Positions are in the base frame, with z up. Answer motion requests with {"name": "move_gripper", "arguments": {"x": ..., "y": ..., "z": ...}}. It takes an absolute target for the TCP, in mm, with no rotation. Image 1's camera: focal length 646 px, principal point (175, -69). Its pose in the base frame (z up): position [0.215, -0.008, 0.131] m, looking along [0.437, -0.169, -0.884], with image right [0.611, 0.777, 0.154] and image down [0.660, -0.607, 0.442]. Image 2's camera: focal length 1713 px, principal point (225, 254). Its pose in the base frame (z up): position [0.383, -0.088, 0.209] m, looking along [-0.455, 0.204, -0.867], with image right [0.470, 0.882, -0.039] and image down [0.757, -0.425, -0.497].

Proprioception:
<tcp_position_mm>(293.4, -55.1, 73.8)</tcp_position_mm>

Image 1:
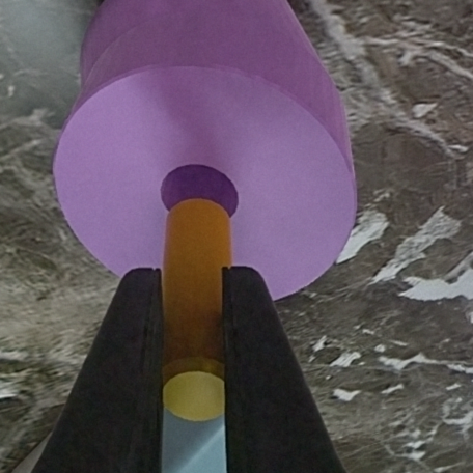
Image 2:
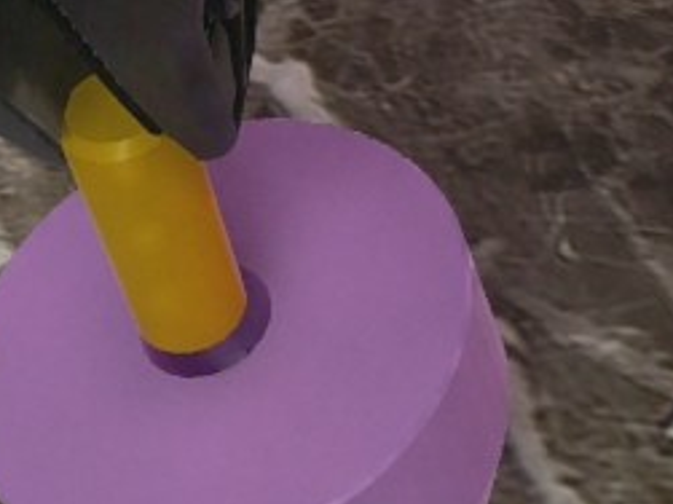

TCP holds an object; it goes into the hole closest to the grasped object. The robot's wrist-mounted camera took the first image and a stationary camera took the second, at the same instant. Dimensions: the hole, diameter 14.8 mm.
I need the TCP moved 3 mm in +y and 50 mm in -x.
{"name": "move_gripper", "arguments": {"x": 243.4, "y": -52.1, "z": 73.8}}
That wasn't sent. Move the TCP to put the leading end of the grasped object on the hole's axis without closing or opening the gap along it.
{"name": "move_gripper", "arguments": {"x": 291.8, "y": -54.2, "z": 73.5}}
